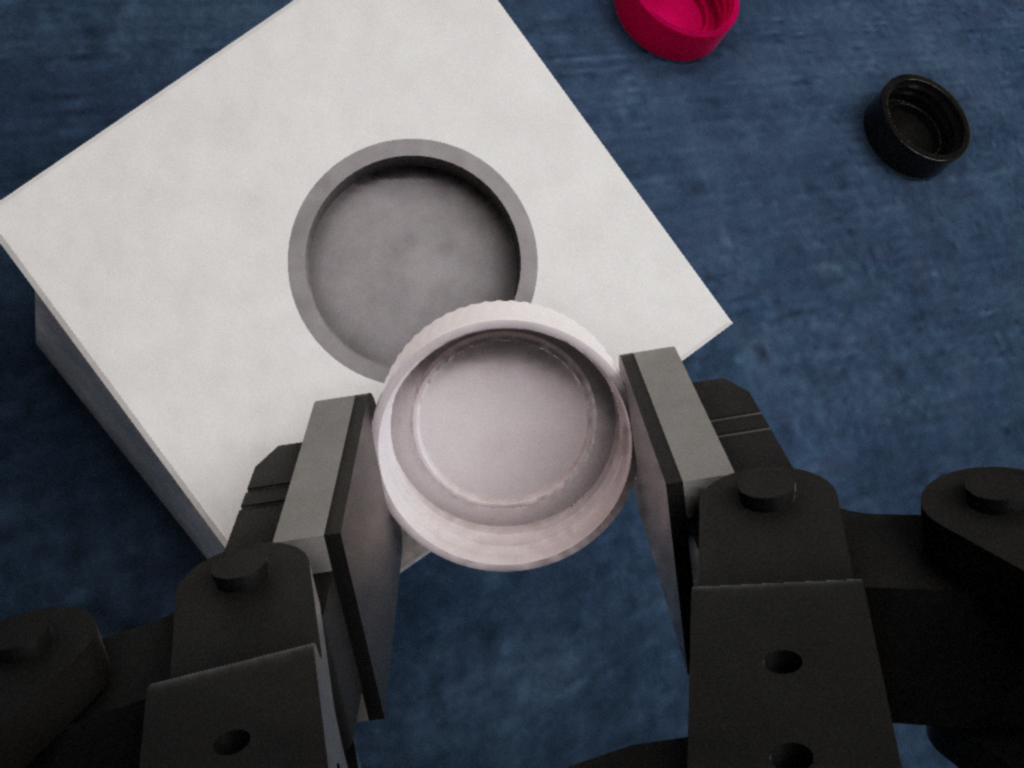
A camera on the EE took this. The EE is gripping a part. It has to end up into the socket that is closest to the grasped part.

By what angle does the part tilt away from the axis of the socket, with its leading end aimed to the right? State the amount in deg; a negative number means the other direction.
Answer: 3
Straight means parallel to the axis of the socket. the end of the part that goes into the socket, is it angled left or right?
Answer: right
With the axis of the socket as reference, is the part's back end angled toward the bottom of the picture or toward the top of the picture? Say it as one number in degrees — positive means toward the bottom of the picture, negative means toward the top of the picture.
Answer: 21
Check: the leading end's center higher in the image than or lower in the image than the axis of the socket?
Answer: lower
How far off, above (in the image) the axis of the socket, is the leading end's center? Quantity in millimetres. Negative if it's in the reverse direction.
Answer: -24.3
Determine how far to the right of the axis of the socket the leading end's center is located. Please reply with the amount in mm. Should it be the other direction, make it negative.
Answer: 11.5
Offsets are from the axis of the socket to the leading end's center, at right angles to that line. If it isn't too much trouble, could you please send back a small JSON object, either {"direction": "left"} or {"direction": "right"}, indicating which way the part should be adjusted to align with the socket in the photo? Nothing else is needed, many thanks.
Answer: {"direction": "left"}
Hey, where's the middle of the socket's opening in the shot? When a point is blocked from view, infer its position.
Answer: [413, 262]
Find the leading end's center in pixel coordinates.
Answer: [503, 417]
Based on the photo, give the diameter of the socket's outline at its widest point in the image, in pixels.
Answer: 216 px
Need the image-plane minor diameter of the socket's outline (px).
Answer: 212 px
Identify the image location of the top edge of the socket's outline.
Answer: [414, 155]
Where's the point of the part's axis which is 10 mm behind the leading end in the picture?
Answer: [505, 445]
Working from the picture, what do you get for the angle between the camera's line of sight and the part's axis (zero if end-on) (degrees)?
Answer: 20°
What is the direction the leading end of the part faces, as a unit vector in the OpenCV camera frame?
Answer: [-0.03, -0.31, 0.95]
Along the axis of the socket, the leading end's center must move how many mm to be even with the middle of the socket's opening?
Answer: Can't tell exactly when looking along the axis: roughly 16 to 36 mm. A side view would help.
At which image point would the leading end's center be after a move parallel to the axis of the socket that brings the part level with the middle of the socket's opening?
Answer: [488, 421]
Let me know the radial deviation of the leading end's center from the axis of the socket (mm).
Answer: 26.9 mm
